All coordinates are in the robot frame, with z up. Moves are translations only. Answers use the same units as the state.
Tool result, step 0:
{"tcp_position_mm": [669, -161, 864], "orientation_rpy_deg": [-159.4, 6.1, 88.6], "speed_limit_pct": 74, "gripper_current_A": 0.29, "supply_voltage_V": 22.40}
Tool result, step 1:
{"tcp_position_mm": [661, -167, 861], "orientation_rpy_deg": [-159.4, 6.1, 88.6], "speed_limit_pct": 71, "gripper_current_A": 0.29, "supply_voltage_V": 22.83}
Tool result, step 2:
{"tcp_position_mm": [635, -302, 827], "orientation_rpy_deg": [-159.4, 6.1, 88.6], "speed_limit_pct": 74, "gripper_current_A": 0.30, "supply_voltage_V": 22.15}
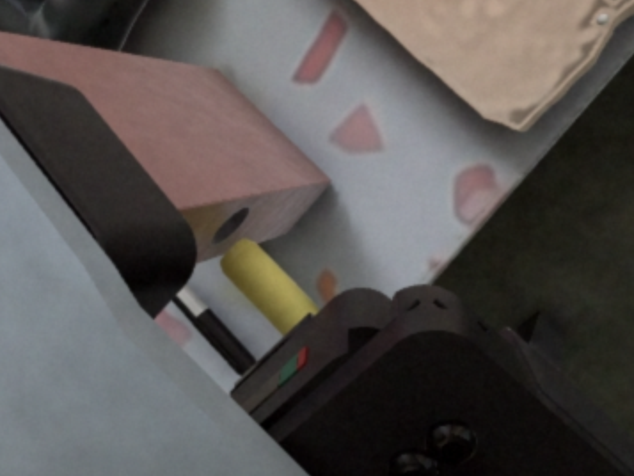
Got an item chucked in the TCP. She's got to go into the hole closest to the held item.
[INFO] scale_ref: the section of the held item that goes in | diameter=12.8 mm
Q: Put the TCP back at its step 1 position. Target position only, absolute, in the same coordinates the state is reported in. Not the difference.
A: [661, -167, 861]
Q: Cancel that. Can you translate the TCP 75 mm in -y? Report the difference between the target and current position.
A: [0, -75, 0]
